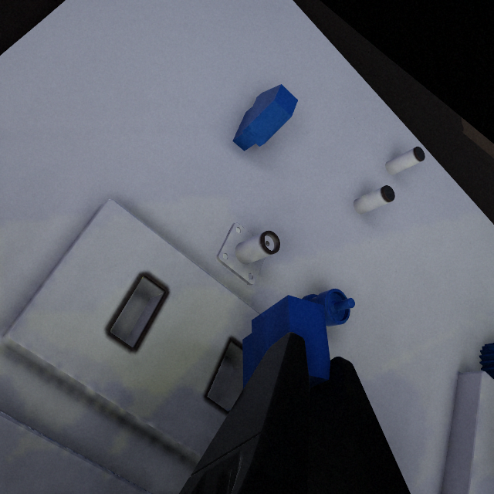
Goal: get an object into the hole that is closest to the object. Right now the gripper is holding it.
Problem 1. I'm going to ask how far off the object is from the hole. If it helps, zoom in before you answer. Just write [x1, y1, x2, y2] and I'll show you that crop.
[160, 300, 340, 480]
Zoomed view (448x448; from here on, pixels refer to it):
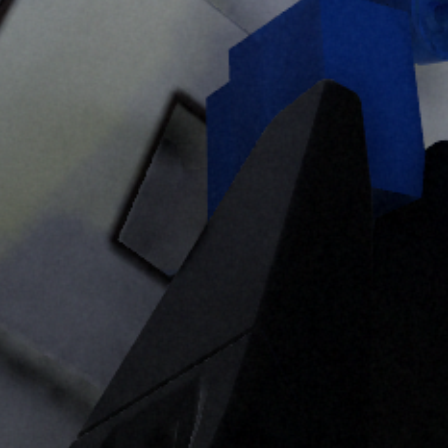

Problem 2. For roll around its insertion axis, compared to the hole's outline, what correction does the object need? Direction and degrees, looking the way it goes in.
Clockwise 19.9°

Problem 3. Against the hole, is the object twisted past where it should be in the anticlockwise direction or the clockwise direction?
anticlockwise

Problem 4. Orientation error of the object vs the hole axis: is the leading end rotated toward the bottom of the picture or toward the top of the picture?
down

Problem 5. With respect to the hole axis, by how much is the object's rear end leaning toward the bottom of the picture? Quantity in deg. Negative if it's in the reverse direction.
-12.3

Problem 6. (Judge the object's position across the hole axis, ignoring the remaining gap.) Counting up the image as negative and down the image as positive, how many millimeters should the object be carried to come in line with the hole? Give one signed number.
+1 mm

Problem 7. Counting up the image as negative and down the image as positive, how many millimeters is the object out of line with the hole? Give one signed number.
-1 mm

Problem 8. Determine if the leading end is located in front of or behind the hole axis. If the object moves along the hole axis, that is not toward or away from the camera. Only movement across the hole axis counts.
in front

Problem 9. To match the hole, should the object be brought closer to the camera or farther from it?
Farther
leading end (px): x=235, y=170
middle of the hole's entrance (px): x=182, y=191
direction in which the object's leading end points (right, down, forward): [-0.53, 0.48, 0.70]
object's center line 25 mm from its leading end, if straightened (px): x=383, y=146
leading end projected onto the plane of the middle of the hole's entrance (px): x=168, y=181
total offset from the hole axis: 2 mm
